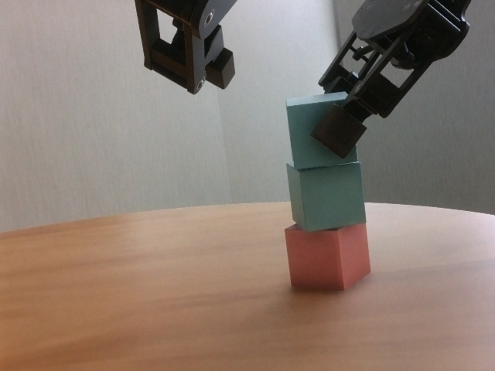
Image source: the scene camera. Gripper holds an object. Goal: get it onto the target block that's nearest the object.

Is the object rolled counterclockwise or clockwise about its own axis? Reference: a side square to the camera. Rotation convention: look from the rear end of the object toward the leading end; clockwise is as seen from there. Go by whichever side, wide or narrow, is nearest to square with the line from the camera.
Counterclockwise
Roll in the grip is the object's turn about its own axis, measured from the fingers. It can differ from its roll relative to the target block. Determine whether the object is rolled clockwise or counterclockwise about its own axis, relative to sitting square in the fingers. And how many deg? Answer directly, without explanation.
Clockwise, 10 degrees
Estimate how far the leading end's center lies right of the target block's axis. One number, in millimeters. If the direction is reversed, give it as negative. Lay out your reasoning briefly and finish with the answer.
Leading end at [324, 160], target block at [321, 162]
Gap along the axis ≈ 1.7 mm
Pushed straight on, it lands at [324, 163]
Its miss has a component of 2.3 px right
Scale that way ≈ 2.06 px/mm
Offset = 2.3 / 2.06 = 1.1 mm
So: 1.1
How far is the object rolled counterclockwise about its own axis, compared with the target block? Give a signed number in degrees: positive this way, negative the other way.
-11
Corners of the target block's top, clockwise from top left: [285, 163], [343, 154], [360, 161], [299, 171]
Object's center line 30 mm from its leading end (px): [317, 98]
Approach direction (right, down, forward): [0.13, 0.98, 0.18]
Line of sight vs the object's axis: 79 degrees
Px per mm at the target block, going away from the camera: 0.3
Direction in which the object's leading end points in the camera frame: [0.13, 0.97, 0.21]
